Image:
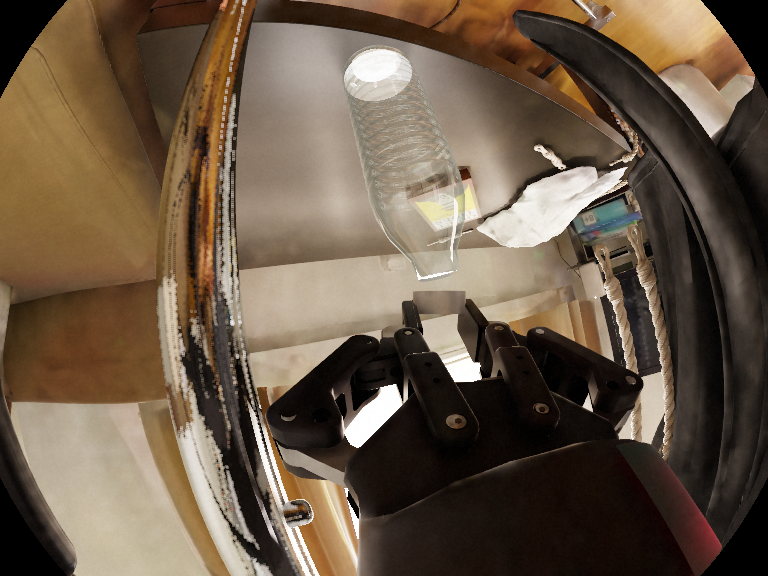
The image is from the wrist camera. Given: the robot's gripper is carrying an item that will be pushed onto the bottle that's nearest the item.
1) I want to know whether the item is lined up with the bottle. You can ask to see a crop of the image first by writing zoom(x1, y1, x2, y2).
zoom(400, 230, 500, 330)
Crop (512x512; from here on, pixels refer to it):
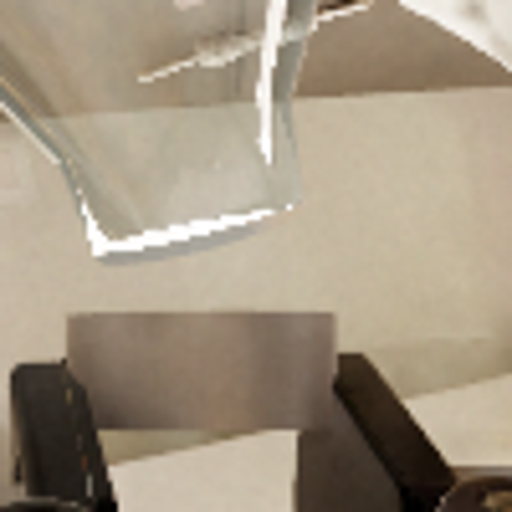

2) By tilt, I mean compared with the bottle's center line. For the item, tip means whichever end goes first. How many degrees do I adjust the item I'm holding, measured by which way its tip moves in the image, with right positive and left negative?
-14°

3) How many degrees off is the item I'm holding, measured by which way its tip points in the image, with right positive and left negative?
14°

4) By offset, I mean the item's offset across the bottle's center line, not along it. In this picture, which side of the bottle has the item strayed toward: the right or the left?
It has strayed toward the left.

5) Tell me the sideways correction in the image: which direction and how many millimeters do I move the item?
Right, 2 mm

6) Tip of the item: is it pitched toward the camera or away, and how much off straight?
Toward, 5°

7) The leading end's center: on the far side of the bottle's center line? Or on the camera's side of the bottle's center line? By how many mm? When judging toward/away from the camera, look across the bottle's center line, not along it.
Unclear from this view: probably between 18 mm to the camera's side and 4 mm to the camera's side. A closer look or another angle would help.

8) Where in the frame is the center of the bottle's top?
(201, 233)

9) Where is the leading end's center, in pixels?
(200, 315)

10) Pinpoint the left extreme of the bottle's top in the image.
(94, 261)

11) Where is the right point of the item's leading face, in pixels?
(335, 313)

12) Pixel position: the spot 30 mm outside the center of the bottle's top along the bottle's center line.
(265, 489)

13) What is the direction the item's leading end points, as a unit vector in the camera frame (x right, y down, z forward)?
[0.00, -1.00, 0.04]

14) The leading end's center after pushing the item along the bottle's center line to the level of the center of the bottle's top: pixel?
(178, 227)

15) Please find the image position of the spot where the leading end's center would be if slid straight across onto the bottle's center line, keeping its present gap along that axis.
(222, 317)

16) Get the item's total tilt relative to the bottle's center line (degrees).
15
